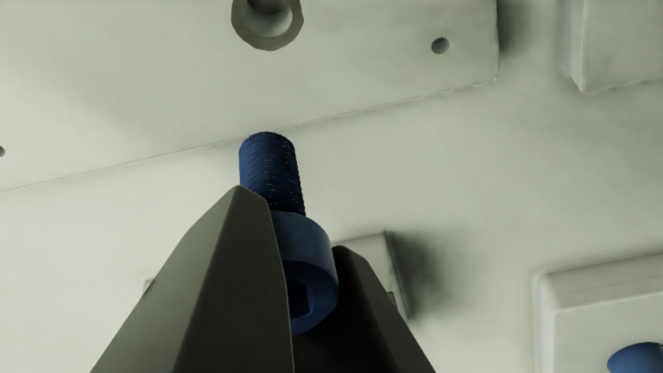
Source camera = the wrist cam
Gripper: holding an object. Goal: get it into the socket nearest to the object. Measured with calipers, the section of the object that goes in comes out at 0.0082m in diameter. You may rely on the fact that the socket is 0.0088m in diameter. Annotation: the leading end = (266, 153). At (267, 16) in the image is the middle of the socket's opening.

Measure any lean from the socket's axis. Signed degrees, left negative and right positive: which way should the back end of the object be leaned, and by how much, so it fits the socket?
-5°
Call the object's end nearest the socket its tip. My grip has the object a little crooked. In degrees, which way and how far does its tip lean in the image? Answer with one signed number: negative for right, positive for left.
5°
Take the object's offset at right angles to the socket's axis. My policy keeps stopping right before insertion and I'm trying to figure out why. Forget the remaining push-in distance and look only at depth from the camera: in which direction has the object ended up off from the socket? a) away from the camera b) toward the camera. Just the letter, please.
a
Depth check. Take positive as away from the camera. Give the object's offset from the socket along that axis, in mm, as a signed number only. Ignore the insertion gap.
+6.6
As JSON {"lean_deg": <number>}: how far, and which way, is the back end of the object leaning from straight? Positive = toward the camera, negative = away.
{"lean_deg": 4}
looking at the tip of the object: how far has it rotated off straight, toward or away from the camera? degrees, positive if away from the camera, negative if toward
+4°
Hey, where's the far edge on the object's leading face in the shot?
(265, 175)
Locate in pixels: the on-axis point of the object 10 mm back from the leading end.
(271, 196)
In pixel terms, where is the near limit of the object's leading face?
(268, 129)
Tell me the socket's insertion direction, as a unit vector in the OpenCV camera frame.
[-0.05, -0.66, 0.75]
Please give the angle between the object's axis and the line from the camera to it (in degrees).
35
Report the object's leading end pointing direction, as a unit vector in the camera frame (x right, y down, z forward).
[-0.14, -0.62, 0.77]
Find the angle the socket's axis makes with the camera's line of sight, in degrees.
26
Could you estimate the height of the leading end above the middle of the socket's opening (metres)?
0.0297
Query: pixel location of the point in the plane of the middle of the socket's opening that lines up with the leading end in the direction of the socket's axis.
(272, 51)
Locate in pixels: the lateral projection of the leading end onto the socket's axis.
(259, 115)
